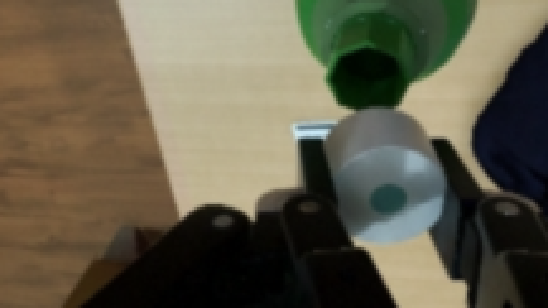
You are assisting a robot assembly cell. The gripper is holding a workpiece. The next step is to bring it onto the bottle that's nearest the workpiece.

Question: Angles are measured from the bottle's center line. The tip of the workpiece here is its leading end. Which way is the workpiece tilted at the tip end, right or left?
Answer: Left
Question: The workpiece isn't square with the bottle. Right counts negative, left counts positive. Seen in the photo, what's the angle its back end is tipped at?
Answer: -13.3°
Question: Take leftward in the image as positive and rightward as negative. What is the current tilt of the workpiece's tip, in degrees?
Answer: 13.3°
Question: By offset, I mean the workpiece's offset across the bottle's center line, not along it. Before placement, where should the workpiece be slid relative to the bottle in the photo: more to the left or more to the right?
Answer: It should be slid more to the left.
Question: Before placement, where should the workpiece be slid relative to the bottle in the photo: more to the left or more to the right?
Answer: It should be slid more to the left.
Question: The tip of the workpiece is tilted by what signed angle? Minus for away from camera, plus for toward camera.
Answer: -5.6°
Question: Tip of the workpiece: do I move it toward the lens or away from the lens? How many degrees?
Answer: Toward the lens, 5.6°
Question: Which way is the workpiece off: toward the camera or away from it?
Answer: Away from the camera, 13.5 mm.
